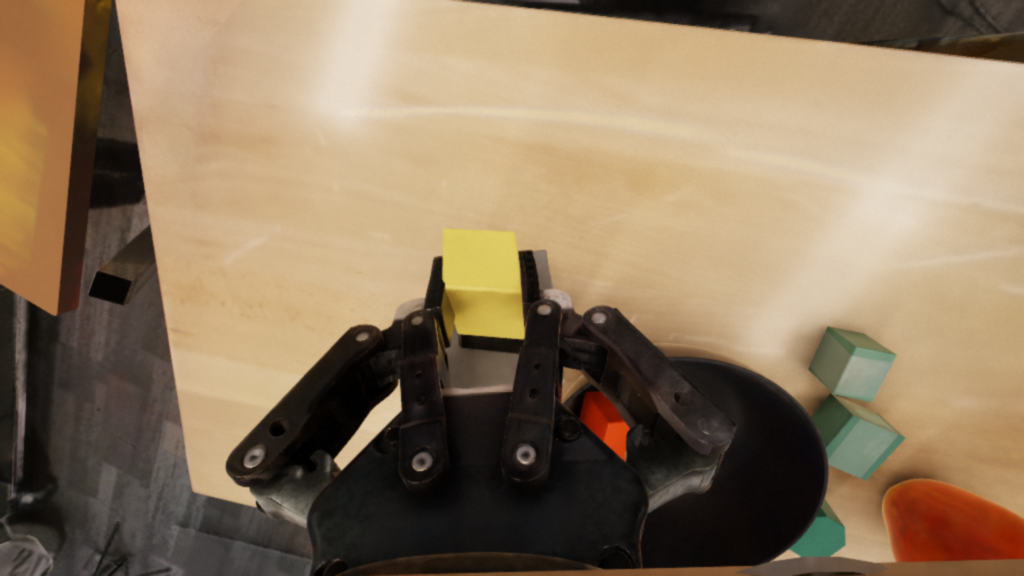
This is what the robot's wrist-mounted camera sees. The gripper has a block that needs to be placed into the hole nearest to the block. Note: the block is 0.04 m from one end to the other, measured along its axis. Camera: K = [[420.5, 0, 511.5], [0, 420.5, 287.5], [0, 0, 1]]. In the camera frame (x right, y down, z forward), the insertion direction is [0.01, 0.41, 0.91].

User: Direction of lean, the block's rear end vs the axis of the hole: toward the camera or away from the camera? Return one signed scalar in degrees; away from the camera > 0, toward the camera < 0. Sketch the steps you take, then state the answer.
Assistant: If it were straight, the block would be seen about 22° from end-on
It's seen about 33° from end-on
Its rear end leans 33 - 22 = 11° away from the camera, so its leading end points toward the camera
Answer: 11

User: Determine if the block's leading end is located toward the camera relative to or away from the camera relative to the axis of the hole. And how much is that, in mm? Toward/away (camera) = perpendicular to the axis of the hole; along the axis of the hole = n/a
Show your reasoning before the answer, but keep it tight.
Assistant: Leading end at (489, 308), hole at (491, 317)
Gap along the axis ≈ 4.2 mm
Pushed straight in, it lands at (489, 311)
Its miss has a component of 6.3 px away from the camera
Scale that way ≈ 1.86 px/mm
Offset = 6.3 / 1.86 = 3.4 mm
Answer: away, 3.4 mm

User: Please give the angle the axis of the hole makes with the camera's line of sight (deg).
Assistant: 20 deg

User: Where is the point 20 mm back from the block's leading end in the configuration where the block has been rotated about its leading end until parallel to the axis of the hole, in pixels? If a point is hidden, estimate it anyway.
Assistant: (486, 292)
